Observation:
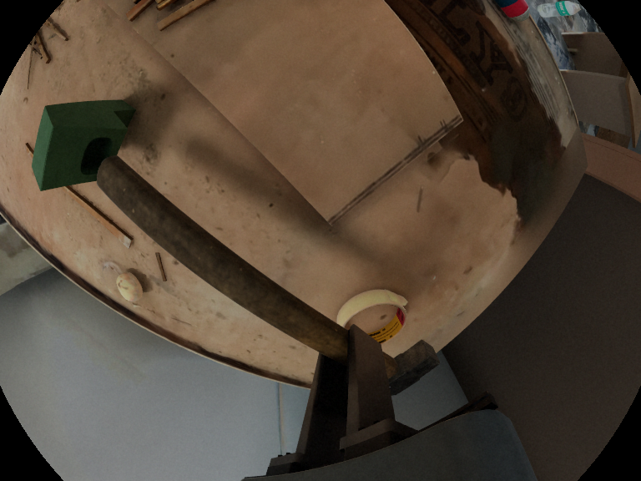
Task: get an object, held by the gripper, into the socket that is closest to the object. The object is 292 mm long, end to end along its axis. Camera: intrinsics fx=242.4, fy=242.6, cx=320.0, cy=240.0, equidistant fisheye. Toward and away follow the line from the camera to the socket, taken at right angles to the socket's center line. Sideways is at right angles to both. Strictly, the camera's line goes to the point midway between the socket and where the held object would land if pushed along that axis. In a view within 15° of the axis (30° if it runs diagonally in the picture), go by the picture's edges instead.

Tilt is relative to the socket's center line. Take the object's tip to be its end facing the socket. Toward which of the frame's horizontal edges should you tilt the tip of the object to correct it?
Toward the top edge

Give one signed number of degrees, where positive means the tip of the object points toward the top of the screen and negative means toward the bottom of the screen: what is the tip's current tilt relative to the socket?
-7.7

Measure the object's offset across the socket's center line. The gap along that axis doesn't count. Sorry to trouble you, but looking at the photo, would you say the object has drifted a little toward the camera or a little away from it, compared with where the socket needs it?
away

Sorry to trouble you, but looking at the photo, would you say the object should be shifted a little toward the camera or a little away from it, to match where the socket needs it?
toward

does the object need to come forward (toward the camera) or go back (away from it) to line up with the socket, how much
forward, 3.6 mm

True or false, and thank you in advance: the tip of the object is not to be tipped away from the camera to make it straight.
False

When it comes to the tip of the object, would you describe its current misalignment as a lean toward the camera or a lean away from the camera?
Toward
